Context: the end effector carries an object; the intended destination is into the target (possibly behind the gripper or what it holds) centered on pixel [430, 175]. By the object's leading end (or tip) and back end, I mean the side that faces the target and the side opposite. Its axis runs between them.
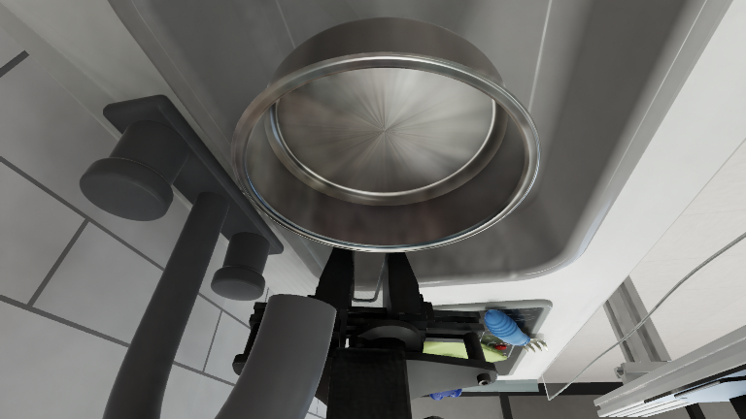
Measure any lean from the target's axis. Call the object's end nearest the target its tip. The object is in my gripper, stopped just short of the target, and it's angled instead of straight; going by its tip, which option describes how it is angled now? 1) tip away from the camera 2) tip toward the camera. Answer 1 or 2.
2
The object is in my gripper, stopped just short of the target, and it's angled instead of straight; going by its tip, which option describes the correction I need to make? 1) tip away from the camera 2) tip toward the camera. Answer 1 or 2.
1
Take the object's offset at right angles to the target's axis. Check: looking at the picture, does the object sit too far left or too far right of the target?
Too far left
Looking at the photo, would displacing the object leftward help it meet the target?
No
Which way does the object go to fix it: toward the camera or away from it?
Away from the camera, 31 mm.
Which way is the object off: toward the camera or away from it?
Toward the camera, 31 mm.
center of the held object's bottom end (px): (384, 130)
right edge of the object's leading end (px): (499, 119)
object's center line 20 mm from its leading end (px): (384, 170)
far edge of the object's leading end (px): (394, 194)
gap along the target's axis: 4 mm
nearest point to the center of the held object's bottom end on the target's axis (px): (431, 181)
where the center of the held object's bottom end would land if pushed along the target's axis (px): (384, 124)
